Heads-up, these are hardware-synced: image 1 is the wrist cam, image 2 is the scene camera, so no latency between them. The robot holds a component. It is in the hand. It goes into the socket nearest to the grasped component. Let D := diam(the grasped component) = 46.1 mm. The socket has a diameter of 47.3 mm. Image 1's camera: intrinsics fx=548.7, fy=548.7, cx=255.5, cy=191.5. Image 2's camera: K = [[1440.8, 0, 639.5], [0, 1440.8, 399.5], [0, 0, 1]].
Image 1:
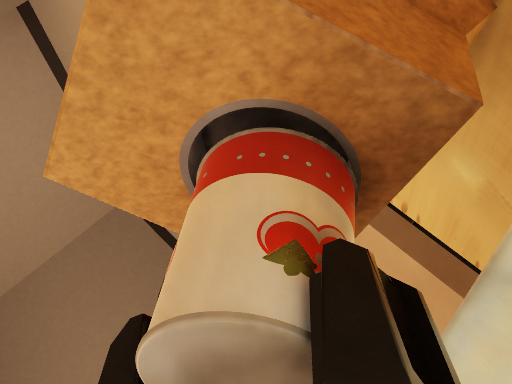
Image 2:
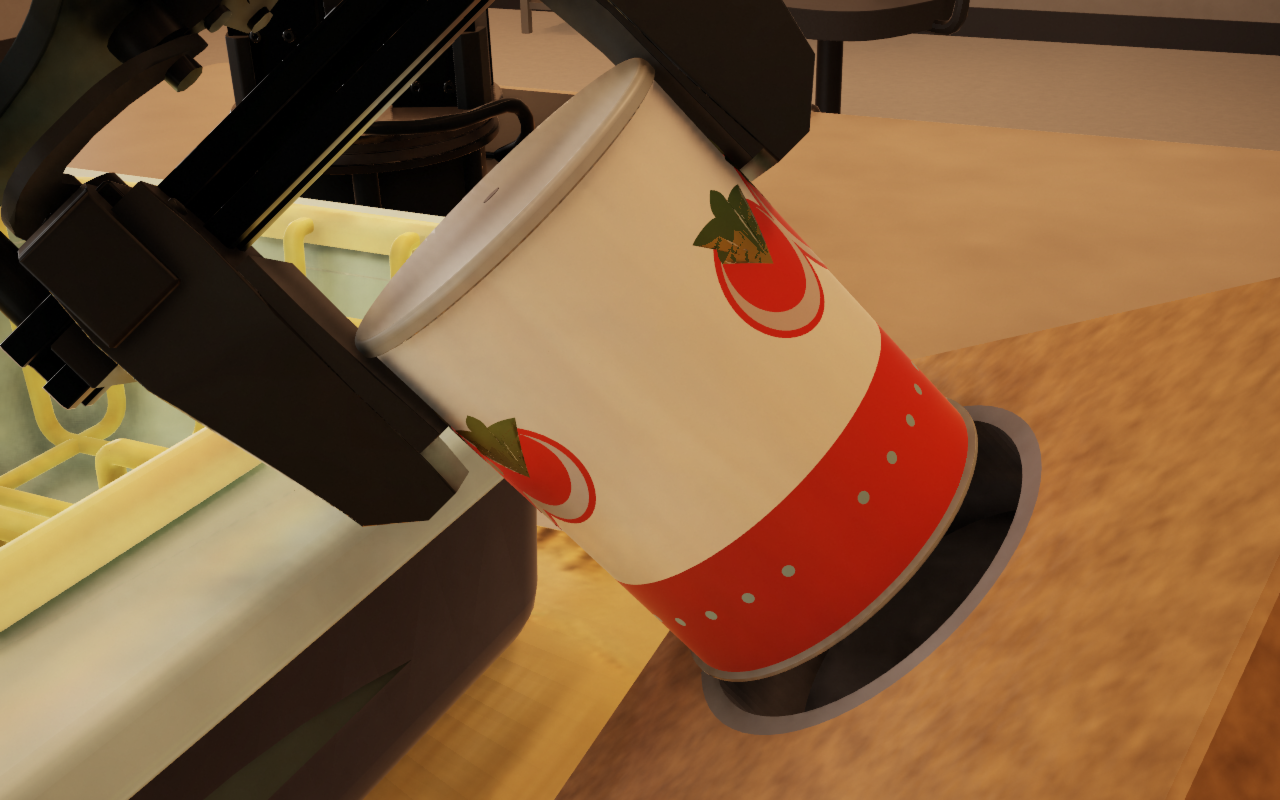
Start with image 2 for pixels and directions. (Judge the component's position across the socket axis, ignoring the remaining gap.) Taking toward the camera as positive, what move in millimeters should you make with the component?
4 mm

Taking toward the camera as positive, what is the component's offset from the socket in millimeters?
-4 mm

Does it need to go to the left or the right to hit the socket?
right
